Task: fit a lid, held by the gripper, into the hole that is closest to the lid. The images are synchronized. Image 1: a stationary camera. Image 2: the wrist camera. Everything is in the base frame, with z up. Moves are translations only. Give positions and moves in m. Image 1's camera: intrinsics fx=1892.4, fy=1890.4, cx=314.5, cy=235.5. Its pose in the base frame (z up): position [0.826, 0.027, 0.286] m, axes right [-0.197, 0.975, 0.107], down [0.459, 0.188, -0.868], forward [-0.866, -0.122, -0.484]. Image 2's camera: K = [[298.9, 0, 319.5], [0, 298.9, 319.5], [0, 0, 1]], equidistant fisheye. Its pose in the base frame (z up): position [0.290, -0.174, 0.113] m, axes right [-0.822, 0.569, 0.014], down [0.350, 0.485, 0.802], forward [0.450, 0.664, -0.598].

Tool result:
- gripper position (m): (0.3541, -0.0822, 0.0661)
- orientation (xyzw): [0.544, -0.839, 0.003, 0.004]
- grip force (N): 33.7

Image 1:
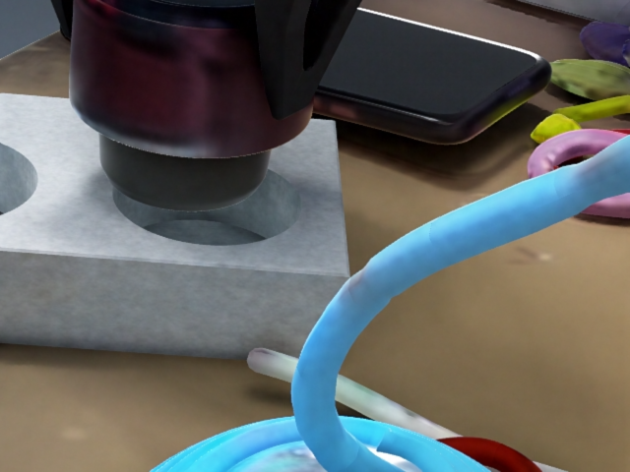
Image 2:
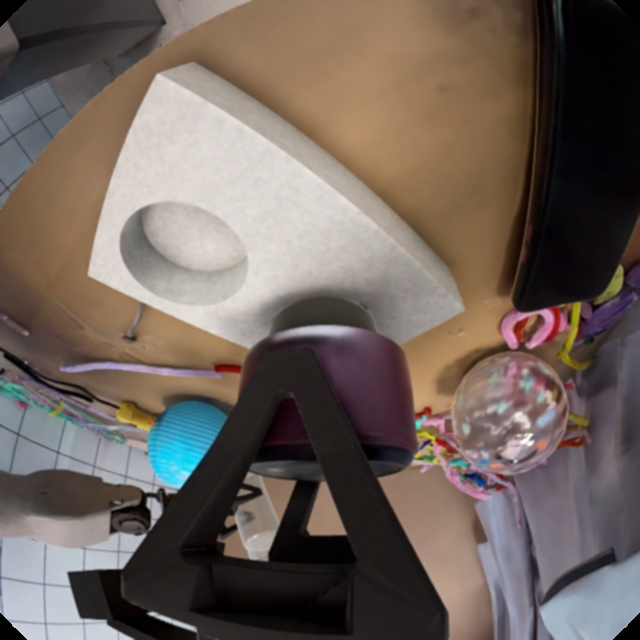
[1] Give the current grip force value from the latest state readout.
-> 33.7 N
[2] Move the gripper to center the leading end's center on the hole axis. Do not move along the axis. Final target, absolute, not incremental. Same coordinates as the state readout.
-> (0.3592, -0.0733, 0.0661)
